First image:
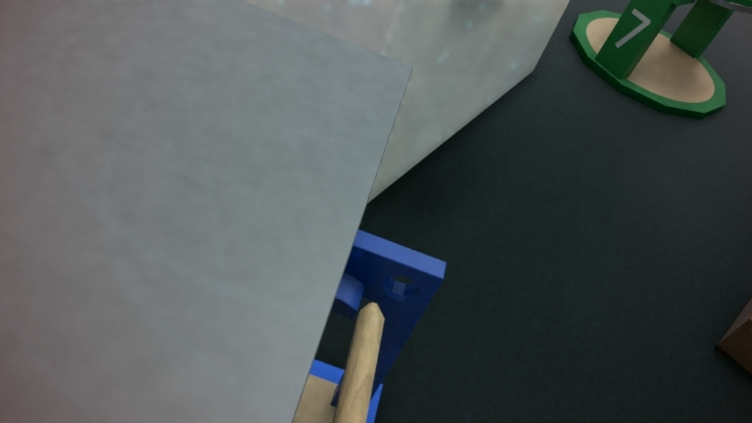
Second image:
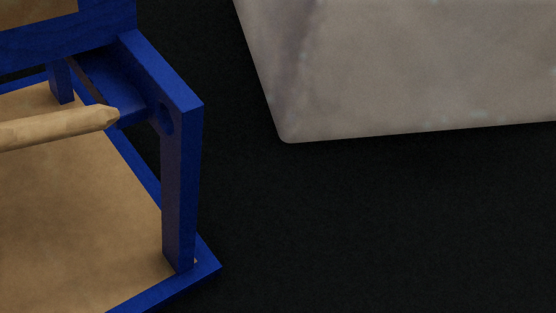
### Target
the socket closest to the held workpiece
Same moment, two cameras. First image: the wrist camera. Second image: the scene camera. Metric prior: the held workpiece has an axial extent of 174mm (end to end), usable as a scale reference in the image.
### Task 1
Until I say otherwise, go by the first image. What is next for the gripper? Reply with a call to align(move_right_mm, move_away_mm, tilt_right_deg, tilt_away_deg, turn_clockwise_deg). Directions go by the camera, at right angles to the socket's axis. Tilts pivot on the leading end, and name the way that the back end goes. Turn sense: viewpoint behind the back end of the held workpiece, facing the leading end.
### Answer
align(7.3, 2.3, -3, 12, 0)
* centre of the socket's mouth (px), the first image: (401, 288)
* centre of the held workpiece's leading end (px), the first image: (373, 306)
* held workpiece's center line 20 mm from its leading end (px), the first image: (364, 349)
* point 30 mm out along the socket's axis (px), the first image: (382, 362)
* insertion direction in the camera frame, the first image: [0.21, -0.66, 0.72]
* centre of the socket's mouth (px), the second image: (164, 117)
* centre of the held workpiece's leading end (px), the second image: (117, 113)
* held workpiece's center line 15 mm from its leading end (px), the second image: (71, 123)
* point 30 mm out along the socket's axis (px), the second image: (73, 153)
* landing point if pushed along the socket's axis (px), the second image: (152, 100)
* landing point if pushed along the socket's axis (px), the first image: (381, 278)

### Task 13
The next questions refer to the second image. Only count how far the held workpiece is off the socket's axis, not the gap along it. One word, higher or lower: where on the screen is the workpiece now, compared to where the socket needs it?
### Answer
higher

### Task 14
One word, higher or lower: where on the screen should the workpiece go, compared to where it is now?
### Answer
lower
